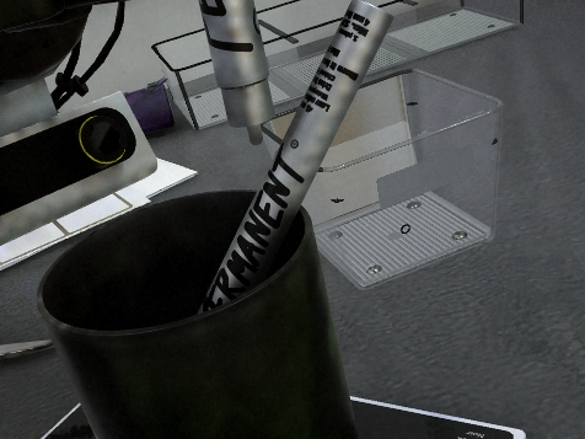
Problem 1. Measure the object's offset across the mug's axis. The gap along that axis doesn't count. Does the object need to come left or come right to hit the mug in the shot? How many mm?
Left, 31.2 mm
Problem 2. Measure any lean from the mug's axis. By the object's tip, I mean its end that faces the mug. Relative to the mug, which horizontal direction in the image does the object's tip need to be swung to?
Right
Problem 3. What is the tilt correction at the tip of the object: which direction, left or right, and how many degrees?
Right, 2.4°
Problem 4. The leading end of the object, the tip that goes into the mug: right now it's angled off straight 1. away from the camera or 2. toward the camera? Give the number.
2
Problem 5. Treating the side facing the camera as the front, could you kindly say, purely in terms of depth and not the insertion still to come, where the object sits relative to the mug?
In front of it
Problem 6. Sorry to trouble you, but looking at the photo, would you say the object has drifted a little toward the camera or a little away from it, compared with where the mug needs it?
toward
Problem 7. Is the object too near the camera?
Yes
